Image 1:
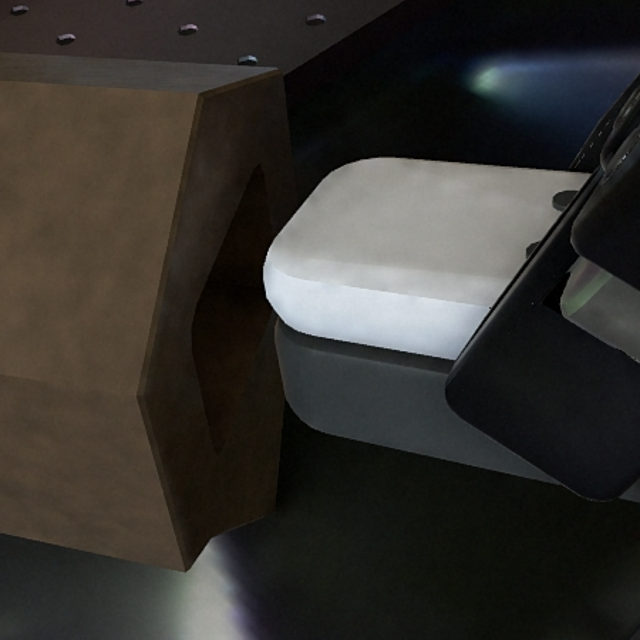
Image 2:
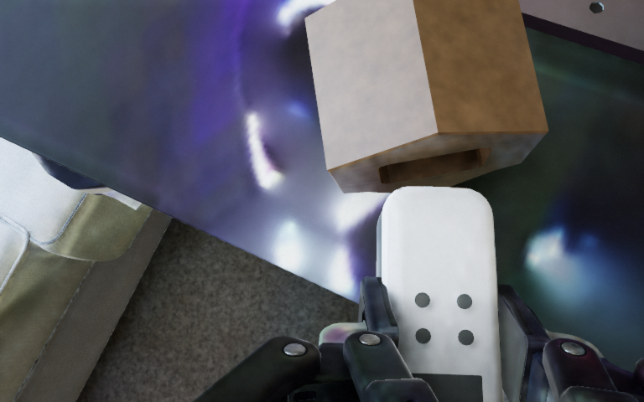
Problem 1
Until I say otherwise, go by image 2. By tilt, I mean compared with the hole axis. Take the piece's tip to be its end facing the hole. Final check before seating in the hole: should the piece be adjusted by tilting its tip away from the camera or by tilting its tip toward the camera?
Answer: It should be adjusted by tilting its tip 8° toward the camera.
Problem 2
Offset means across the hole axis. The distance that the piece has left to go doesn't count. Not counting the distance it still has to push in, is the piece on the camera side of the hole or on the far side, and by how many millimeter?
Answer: On the camera side, 10.4 mm.
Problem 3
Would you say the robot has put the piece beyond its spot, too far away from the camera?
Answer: No
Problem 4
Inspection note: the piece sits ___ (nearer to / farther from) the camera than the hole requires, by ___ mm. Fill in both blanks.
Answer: Nearer to, 10.4 mm
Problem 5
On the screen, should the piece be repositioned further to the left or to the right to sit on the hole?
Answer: It should be repositioned further to the right.
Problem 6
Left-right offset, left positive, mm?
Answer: 2.3 mm
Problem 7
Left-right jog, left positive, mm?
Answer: -2.3 mm
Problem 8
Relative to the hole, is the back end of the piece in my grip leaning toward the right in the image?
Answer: No
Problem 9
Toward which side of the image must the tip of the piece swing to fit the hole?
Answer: Left
